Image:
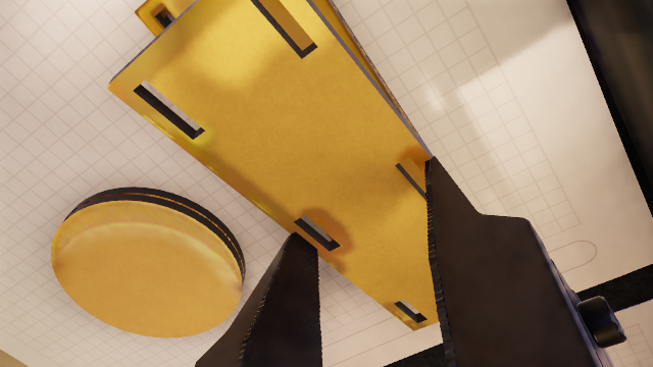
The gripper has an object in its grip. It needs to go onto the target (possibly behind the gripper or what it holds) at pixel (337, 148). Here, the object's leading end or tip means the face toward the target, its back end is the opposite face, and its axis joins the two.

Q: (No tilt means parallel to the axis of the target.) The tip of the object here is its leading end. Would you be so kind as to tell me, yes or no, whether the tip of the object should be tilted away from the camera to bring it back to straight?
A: Yes

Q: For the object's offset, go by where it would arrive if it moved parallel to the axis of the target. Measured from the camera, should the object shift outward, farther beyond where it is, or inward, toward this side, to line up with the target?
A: Inward

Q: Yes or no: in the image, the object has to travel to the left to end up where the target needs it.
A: Yes

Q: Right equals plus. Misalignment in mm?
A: 5.6 mm

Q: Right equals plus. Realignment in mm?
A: -5.6 mm

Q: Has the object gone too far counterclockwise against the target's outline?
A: Yes

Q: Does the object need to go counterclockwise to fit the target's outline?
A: No
